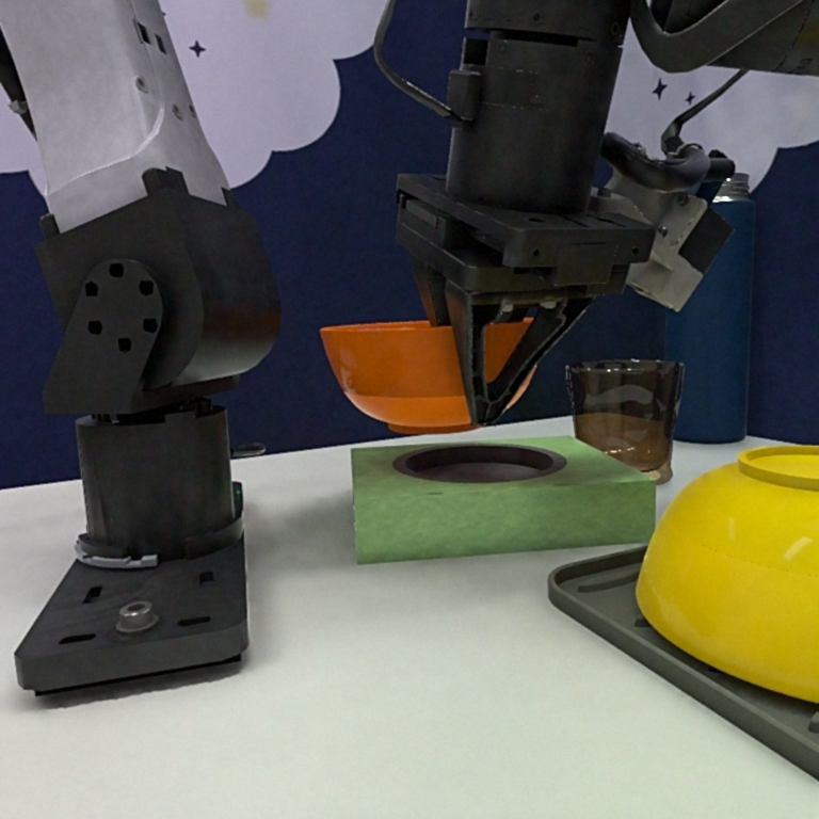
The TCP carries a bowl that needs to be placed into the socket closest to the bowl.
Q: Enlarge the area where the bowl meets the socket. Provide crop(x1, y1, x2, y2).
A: crop(280, 250, 660, 630)
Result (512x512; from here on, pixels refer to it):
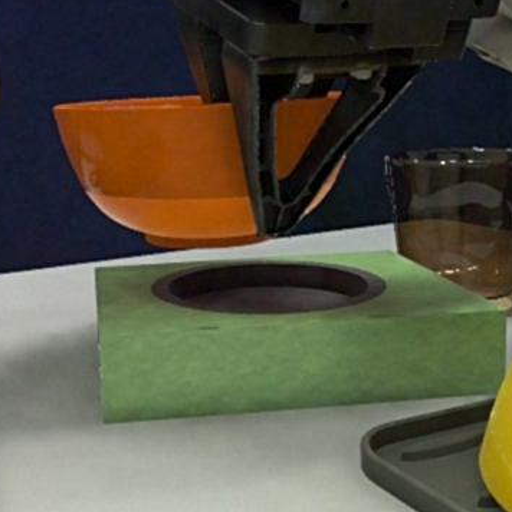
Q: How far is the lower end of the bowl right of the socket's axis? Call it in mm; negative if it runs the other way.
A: -22.3
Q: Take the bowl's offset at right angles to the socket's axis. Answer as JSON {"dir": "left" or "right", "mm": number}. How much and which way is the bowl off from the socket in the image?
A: {"dir": "left", "mm": 22.3}
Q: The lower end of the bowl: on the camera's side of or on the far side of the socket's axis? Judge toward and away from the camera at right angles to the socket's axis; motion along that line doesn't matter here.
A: camera's side
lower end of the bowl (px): (211, 235)
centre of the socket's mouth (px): (267, 283)
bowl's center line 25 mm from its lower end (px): (208, 174)
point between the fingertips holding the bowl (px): (262, 219)
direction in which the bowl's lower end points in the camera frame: [0.04, 0.99, 0.16]
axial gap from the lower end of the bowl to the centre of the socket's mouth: 23.2 mm
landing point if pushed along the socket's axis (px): (212, 292)
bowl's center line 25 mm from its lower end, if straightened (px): (209, 173)
